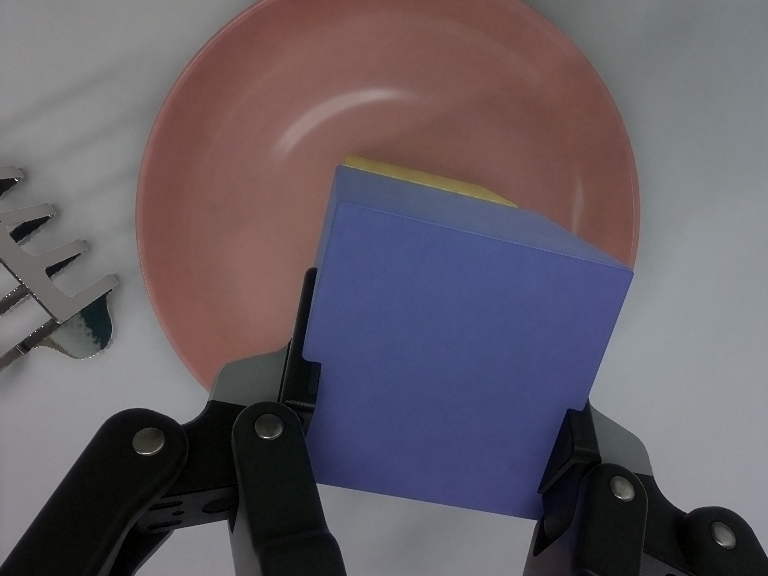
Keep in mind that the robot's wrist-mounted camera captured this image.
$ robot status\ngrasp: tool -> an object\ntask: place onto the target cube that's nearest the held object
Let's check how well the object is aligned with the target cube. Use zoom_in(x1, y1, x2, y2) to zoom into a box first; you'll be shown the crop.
zoom_in(180, 60, 620, 500)
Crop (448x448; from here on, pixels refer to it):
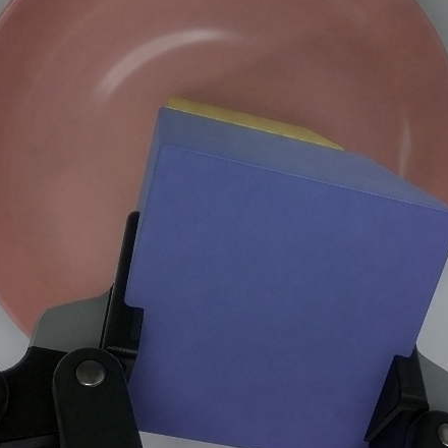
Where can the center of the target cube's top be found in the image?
[234, 217]
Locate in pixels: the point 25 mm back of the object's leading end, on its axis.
[250, 261]
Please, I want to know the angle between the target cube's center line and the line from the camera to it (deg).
15
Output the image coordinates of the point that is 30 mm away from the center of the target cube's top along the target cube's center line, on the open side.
[243, 243]
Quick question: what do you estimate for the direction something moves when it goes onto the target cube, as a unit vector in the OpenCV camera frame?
[-0.05, -0.26, 0.96]
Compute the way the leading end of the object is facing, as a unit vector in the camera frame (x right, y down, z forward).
[-0.07, -0.30, 0.95]
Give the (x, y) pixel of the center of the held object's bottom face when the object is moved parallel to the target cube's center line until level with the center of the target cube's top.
[230, 210]
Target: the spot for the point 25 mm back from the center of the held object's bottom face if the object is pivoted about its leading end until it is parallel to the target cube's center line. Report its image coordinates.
[247, 258]
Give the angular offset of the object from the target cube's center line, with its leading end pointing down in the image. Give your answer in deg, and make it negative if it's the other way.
-2
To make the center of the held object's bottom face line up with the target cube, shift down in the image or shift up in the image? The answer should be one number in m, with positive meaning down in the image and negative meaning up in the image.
0.0026
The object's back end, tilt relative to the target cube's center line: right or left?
right
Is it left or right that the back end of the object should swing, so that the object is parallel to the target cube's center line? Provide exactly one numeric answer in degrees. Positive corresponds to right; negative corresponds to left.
-2
